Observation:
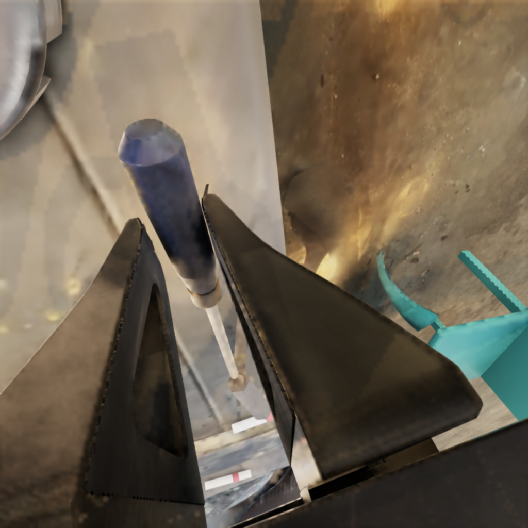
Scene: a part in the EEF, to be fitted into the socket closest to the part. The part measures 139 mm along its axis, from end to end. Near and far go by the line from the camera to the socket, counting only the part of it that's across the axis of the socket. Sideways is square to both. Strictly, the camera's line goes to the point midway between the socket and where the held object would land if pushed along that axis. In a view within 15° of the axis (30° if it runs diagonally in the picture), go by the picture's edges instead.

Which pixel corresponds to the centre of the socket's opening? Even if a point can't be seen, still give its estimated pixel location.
(238, 380)
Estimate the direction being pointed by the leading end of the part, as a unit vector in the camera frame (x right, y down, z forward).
[0.06, 0.62, 0.78]
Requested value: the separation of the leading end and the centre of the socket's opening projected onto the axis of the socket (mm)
2.8 mm
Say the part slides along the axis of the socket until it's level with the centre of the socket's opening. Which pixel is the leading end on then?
(236, 377)
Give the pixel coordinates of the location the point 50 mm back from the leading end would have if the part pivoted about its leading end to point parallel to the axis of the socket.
(193, 325)
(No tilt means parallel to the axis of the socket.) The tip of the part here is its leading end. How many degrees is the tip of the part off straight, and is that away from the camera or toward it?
12°, away from the camera
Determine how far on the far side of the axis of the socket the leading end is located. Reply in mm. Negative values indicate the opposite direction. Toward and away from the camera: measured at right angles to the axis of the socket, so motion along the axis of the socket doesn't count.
2.5
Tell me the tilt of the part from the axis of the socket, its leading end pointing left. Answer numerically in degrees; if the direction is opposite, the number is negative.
7
